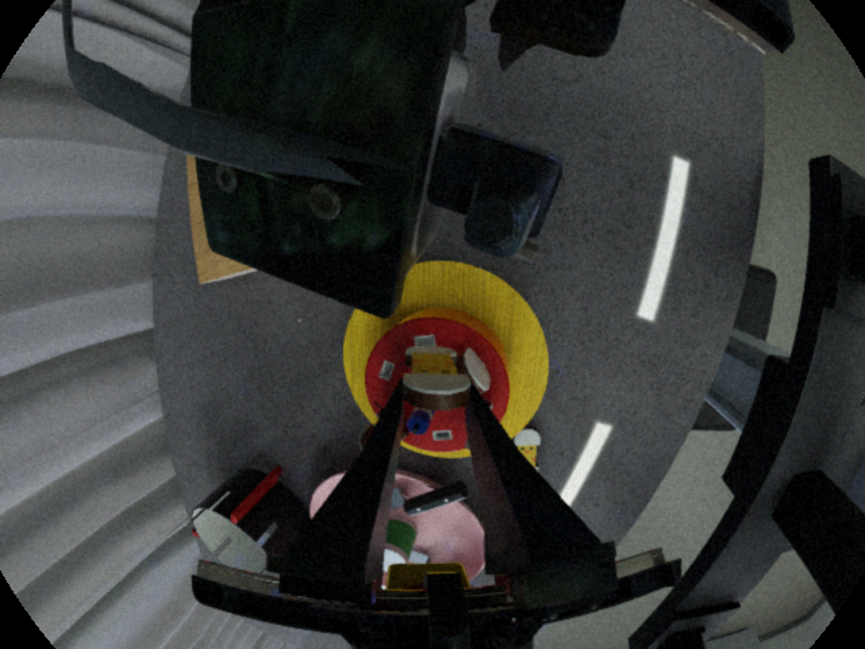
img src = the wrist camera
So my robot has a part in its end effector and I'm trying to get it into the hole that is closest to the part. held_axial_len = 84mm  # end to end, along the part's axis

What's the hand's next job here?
Tilt the part's tail end 15.0° to the left and 3.3° toward the bottom of the picture, pivoting on its leading end. Roll it 12.4° anticlockwise, as seen from its tail end. Move the part 7 mm to the left and 4 mm toward the bottom of the picture. Then guide it straight in.
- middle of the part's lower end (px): (428, 346)
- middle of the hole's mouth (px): (424, 341)
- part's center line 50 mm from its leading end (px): (433, 372)
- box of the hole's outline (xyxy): [415, 336, 434, 346]
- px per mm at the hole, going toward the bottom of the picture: 1.4
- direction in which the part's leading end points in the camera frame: [-0.06, -0.17, 0.98]
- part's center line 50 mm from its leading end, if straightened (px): (404, 377)
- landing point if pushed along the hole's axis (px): (435, 336)
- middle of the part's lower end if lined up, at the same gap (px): (416, 351)
